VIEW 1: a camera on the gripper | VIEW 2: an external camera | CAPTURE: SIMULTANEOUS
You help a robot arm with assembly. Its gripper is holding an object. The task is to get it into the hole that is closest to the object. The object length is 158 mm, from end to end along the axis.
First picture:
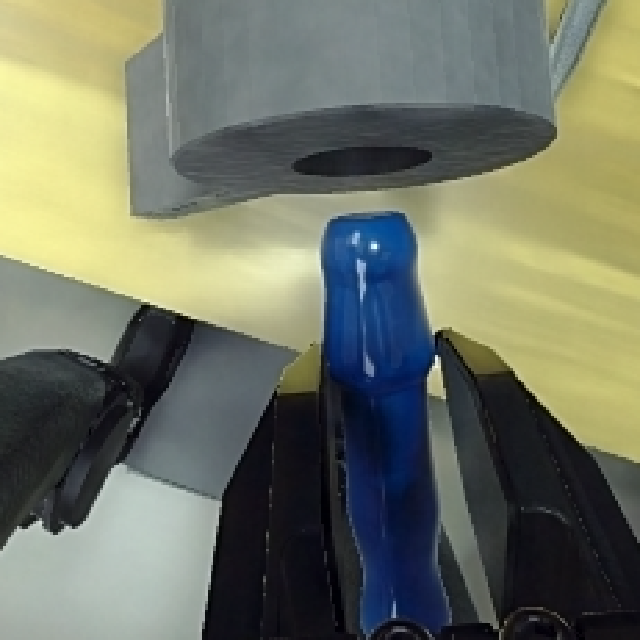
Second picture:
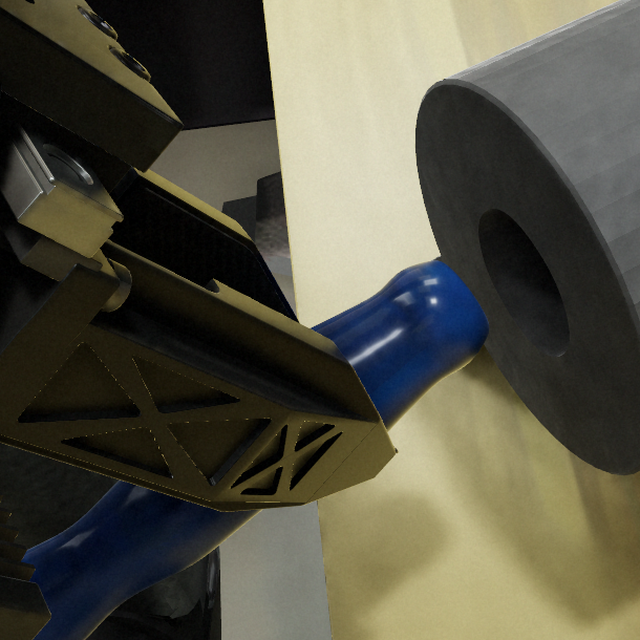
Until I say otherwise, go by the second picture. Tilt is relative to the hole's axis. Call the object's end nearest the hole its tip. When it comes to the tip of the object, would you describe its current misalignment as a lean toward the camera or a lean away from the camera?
Toward
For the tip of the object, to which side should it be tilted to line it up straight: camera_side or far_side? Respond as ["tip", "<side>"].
["tip", "far_side"]
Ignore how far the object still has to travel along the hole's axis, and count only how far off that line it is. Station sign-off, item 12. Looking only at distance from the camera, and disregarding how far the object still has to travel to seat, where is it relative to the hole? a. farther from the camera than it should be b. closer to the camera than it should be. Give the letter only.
b
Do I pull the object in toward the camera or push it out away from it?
Push it out away from the camera, 2.9 mm.
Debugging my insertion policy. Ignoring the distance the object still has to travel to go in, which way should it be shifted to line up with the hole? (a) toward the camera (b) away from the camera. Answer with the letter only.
b
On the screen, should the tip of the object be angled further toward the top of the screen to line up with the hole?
No
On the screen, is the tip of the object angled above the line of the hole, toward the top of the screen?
Yes
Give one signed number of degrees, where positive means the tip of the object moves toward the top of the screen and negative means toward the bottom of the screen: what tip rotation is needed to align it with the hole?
-9.3
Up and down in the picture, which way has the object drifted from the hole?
Up
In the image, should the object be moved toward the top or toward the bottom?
Bottom
